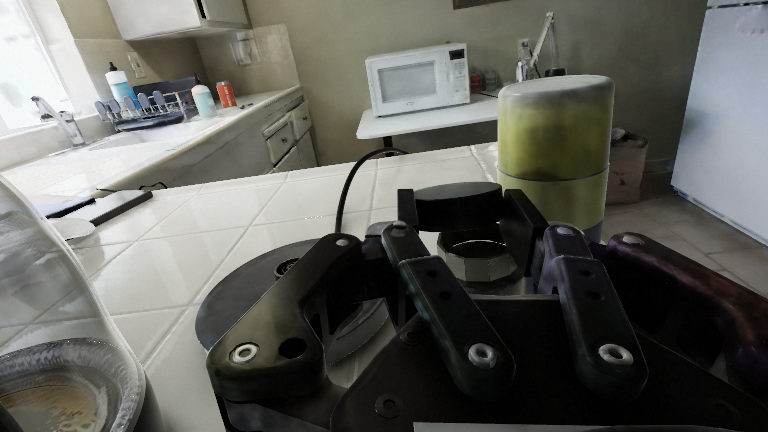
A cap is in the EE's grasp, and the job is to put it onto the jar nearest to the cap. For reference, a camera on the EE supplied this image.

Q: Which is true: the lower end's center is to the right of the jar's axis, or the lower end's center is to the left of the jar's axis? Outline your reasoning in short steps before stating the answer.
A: Lower end at [455, 219], jar at [477, 238]
Gap along the axis ≈ 9.3 mm
Pushed straight on, it lands at [456, 236]
Its miss has a component of 21.4 px to the left
Scale that way ≈ 2.15 px/mm
Offset = 21.4 / 2.15 = 10.0 mm
Answer: left
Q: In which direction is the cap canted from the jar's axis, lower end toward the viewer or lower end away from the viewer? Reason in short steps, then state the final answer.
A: If it were straight, the cap would be seen about 63° from end-on
It's seen about 76° from end-on
Its back end leans 76 - 63 = 13° away from the viewer, so its lower end points toward the viewer
Answer: toward
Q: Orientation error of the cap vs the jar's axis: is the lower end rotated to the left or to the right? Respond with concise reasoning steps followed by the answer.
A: Lower end at [455, 219]
10 mm back along its center line: [452, 199]
If it were straight, that would be at [453, 200]
The difference has a component of 0.7 px to the left
At about 2.2 px/mm, that's 0.7 / 2.2 = 0.3 mm
Its back end leans asin(0.3 / 10) = 2° that way, so its lower end points to the right
Answer: right
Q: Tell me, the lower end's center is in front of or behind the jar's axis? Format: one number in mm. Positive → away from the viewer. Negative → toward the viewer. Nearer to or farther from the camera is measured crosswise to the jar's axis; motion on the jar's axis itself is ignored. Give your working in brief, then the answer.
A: Lower end at [455, 219], jar at [477, 238]
Gap along the axis ≈ 9.3 mm
Pushed straight on, it lands at [456, 236]
Its miss has a component of 2.2 px away from the viewer
Scale that way ≈ 1.03 px/mm
Offset = 2.2 / 1.03 = 2.1 mm
Answer: 2.1
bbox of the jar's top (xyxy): [436, 219, 520, 259]
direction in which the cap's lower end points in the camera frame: [0.14, 0.97, 0.21]
